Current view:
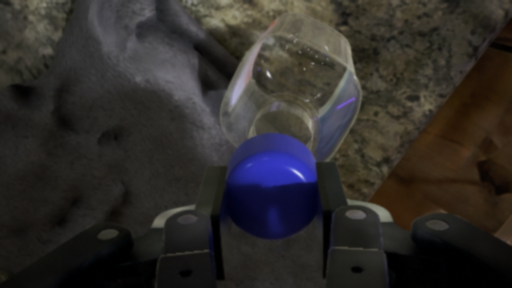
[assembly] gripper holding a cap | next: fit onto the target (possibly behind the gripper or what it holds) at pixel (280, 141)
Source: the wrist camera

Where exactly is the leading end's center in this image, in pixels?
(272, 175)

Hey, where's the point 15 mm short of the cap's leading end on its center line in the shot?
(271, 194)

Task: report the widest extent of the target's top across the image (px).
64 px

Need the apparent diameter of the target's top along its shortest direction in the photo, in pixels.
60 px

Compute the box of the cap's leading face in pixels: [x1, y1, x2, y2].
[227, 132, 318, 216]

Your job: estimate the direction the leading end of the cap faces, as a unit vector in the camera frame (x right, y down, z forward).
[0.04, -0.34, 0.94]

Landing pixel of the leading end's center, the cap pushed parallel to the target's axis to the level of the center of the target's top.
(279, 145)

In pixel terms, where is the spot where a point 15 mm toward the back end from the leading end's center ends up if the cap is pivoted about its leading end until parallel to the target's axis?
(267, 194)

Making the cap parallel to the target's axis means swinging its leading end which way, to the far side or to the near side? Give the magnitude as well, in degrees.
near side, 1.0°

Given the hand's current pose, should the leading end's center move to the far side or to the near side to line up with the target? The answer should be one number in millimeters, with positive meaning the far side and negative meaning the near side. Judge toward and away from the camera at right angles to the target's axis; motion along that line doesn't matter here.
-1.7

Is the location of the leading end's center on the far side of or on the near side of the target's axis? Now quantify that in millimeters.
far side, 1.7 mm

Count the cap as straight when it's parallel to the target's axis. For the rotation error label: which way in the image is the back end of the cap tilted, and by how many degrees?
Right, 4.5°

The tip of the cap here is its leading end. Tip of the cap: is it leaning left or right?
Left.
